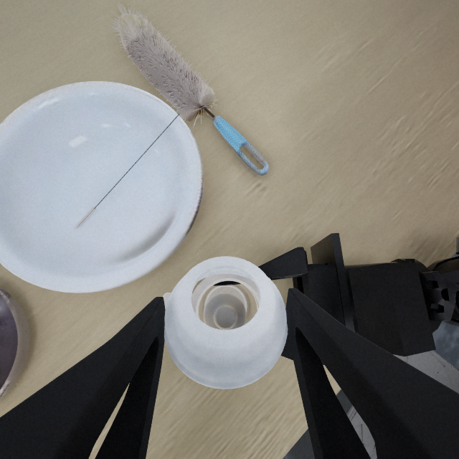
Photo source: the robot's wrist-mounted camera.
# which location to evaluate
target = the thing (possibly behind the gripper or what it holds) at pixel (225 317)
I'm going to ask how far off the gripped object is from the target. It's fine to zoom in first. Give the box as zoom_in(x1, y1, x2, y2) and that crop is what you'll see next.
zoom_in(110, 210, 290, 390)
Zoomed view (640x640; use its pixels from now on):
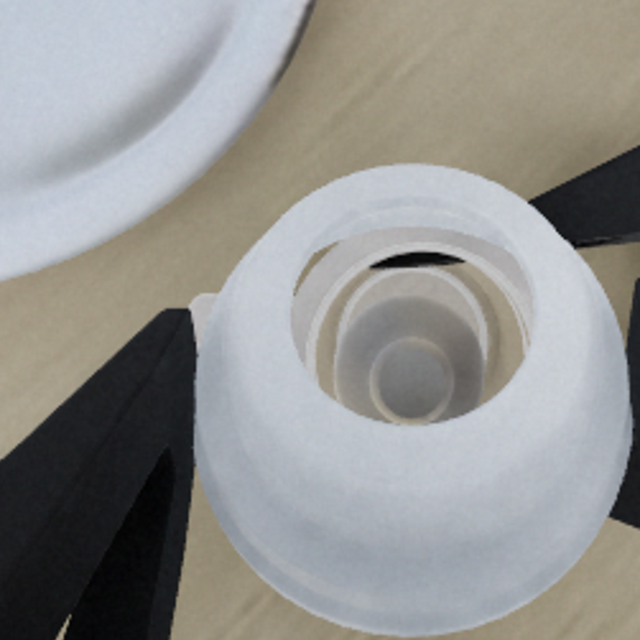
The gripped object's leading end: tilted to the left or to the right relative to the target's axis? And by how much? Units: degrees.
1° right
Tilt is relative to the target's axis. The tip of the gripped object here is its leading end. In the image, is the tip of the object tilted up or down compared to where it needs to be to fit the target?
down
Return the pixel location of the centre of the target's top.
[412, 383]
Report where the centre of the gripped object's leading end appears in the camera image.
[412, 393]
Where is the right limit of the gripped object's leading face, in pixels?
[626, 391]
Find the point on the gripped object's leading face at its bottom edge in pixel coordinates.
[412, 638]
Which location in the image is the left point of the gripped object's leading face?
[196, 395]
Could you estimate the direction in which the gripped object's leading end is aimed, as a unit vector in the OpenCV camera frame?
[-0.01, 0.65, 0.76]
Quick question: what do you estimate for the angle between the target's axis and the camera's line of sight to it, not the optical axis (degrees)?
5
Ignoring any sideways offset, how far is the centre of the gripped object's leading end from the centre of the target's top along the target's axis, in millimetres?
Hard to tell when looking along the axis: probably 15 to 31 mm. A side view would settle it.
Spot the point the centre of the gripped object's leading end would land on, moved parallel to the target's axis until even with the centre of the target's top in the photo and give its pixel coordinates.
[409, 379]
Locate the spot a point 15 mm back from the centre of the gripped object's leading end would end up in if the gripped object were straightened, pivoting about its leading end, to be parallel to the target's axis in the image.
[415, 406]
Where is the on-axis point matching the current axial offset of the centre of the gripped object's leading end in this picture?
[415, 397]
